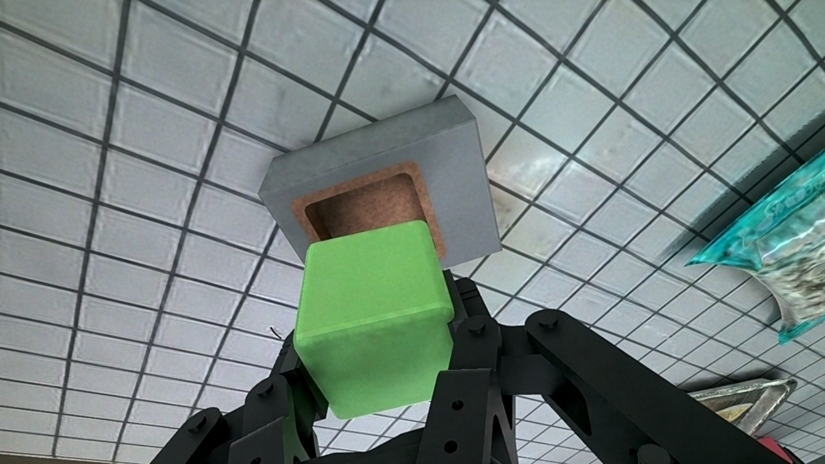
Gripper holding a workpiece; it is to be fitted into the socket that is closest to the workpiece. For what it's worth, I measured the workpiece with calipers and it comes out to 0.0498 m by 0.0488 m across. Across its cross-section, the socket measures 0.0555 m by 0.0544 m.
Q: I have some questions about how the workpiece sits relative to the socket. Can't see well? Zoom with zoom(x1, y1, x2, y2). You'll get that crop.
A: zoom(230, 94, 600, 464)
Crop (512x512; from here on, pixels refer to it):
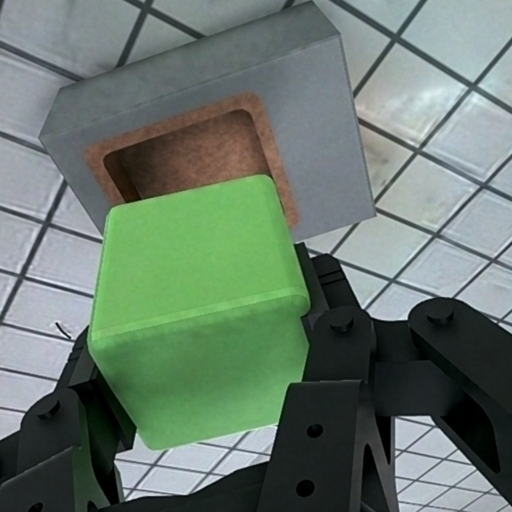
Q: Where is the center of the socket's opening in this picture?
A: (199, 190)
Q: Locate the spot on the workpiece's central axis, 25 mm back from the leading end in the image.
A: (211, 304)
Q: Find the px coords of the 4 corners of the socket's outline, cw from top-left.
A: (98, 156), (248, 105), (287, 220), (159, 261)
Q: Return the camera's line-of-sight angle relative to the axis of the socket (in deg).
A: 35
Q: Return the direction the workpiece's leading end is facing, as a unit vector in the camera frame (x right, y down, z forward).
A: [-0.14, -0.57, 0.81]
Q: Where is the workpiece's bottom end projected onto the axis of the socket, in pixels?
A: (204, 252)
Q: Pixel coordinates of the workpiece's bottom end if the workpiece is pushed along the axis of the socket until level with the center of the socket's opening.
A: (200, 185)
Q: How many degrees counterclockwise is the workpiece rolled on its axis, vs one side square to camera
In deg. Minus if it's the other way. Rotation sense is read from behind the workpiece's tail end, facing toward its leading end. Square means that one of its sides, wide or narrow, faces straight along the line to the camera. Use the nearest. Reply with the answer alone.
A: 9
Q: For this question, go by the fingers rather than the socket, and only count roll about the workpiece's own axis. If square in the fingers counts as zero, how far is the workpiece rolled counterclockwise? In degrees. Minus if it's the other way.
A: -6
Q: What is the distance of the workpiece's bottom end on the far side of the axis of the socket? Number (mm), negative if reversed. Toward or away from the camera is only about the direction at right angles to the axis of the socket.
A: -2.5
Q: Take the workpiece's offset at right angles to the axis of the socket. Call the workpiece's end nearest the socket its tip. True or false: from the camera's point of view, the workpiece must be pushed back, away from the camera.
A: True
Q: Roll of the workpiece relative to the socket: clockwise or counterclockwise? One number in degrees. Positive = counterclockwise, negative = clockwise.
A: -7
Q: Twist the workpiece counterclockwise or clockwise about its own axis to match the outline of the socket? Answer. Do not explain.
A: Counterclockwise
